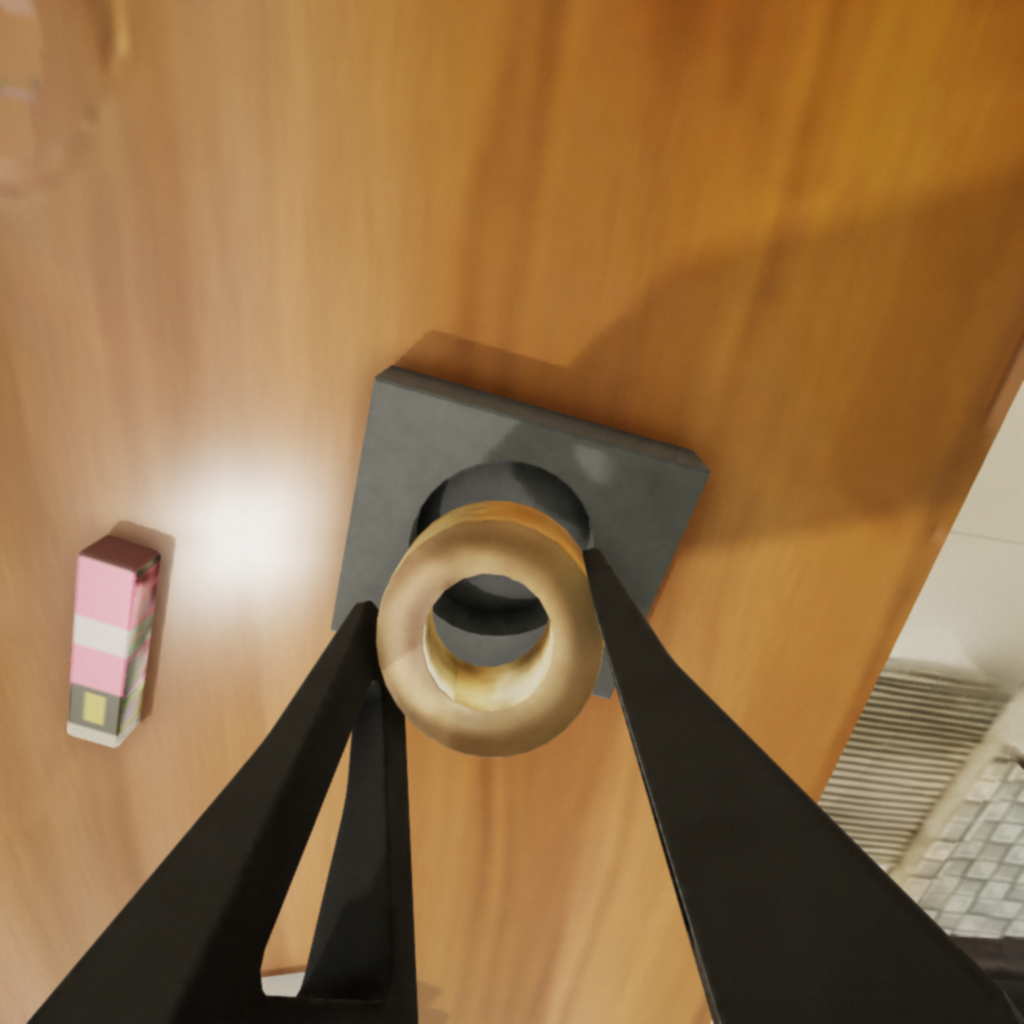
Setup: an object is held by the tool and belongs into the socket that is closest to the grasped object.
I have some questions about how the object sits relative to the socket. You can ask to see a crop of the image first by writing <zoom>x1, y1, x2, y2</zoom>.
<zoom>310, 370, 770, 830</zoom>
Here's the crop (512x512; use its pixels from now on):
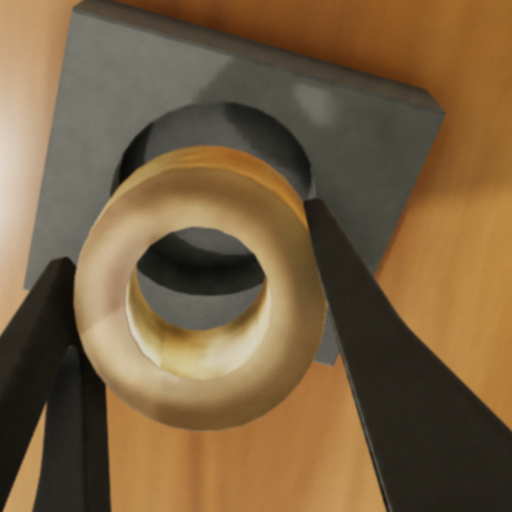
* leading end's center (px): (200, 266)
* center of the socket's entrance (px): (210, 205)
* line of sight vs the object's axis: 22 degrees
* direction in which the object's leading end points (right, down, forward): [0.08, -0.20, 0.98]
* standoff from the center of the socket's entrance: 29.4 mm
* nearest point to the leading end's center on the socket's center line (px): (201, 278)
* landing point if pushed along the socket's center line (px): (209, 195)
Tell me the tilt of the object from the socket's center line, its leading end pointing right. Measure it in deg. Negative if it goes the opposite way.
4
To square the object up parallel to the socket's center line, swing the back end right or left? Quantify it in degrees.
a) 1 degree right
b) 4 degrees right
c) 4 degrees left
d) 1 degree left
b
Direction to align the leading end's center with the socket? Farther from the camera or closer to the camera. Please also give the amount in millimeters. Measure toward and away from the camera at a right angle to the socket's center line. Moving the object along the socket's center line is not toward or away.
farther, 2.7 mm
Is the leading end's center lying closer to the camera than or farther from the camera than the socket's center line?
closer
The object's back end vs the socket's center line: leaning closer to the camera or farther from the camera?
closer
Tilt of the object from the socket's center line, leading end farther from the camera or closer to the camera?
farther
